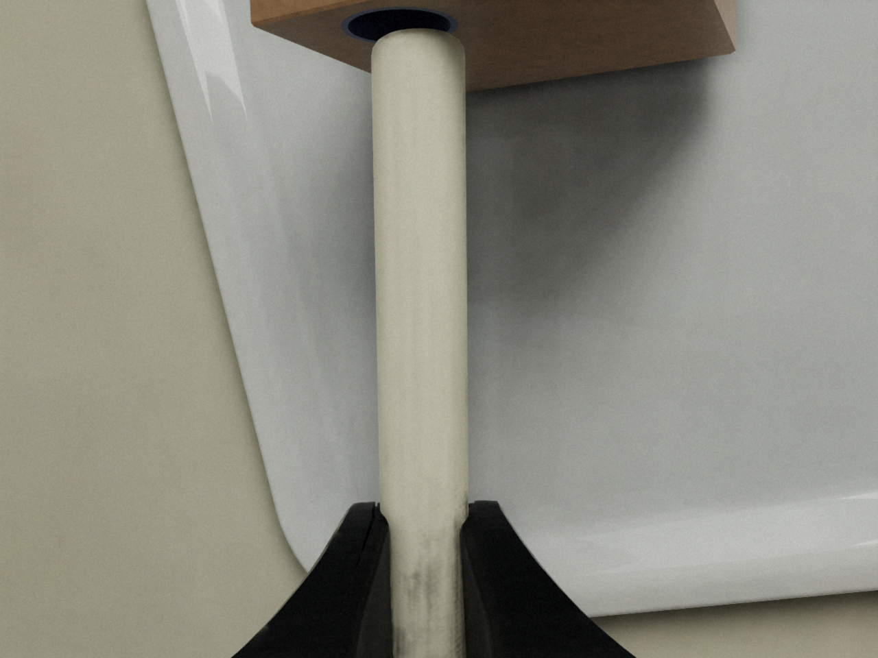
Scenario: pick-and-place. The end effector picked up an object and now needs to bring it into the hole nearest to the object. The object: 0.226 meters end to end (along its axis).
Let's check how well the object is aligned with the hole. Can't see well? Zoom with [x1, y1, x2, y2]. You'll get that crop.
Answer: [280, 0, 690, 410]
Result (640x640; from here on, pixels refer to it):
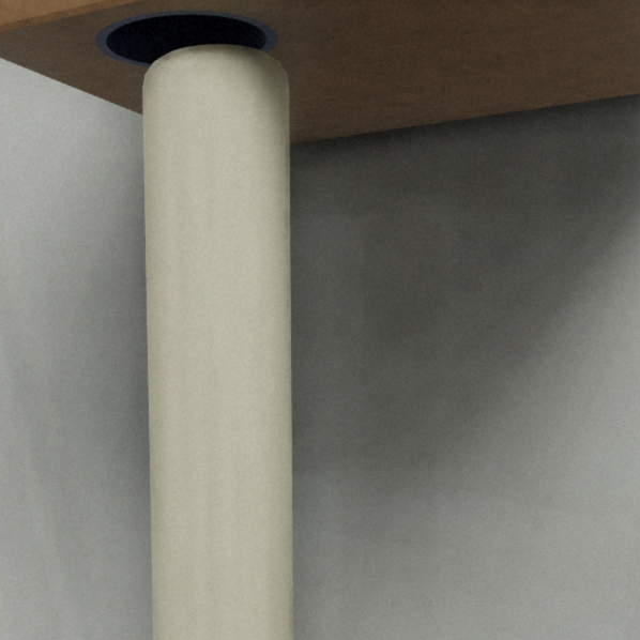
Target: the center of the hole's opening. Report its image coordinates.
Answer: (186, 42)
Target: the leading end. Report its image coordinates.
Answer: (215, 59)
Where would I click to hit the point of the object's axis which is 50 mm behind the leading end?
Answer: (222, 567)
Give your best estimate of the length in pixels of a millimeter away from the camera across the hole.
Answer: 3.3
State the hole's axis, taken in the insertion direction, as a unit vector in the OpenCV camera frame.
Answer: [-0.02, -1.00, -0.09]
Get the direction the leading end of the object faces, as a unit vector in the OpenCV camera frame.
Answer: [-0.01, -1.00, -0.09]
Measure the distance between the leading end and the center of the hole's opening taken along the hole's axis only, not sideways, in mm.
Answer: 2.7 mm
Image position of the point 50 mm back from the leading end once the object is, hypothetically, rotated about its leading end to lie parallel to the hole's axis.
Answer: (226, 567)
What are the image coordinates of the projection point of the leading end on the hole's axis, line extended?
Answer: (187, 70)
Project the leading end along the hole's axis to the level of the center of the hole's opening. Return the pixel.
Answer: (214, 30)
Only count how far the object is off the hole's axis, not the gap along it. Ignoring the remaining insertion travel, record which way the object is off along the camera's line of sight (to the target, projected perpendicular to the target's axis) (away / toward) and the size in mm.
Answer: Toward, 3.5 mm
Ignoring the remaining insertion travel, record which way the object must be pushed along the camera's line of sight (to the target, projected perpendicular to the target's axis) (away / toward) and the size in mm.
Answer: Away, 3.5 mm
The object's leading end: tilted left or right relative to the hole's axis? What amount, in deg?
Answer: right, 0.4°
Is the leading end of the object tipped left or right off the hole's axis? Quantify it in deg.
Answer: right, 0.4°
